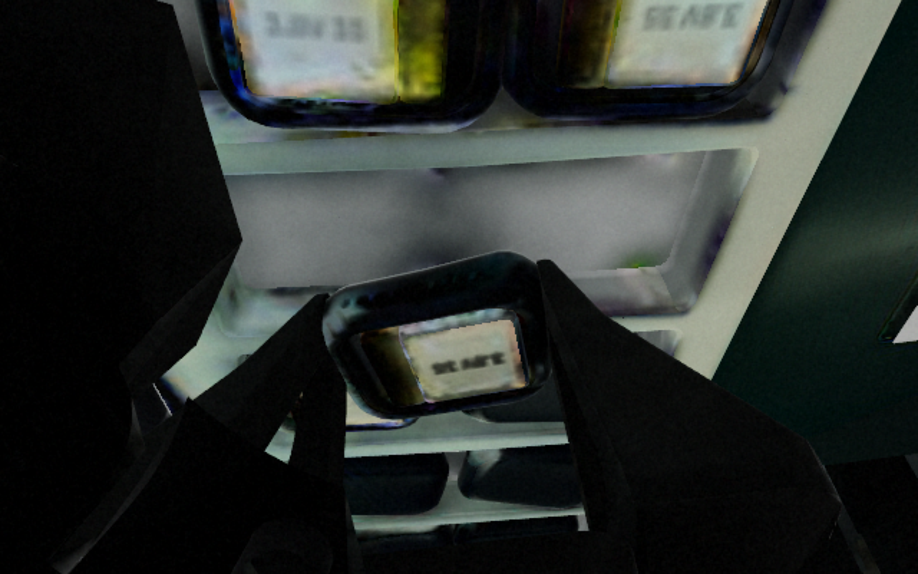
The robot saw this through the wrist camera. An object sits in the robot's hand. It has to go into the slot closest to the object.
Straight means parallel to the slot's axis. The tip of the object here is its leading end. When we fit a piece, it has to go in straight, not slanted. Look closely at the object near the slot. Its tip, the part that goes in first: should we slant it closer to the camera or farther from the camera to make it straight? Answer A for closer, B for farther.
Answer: A

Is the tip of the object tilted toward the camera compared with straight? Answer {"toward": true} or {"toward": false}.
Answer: {"toward": false}

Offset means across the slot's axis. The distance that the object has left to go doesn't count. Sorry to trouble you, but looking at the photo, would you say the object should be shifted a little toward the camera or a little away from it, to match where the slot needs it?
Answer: toward

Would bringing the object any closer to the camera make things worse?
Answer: No

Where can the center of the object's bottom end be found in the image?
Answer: (438, 319)

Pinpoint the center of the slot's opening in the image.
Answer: (461, 255)

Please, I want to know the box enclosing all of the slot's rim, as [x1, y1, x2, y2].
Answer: [153, 148, 757, 338]

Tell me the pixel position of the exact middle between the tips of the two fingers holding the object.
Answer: (436, 298)

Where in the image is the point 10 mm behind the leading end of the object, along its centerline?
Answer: (439, 353)

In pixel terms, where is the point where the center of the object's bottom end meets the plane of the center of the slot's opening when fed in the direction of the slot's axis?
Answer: (437, 300)

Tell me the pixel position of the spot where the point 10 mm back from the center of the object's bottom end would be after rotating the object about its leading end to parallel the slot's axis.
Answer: (440, 354)

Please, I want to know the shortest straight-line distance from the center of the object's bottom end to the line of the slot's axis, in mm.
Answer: 15.9 mm
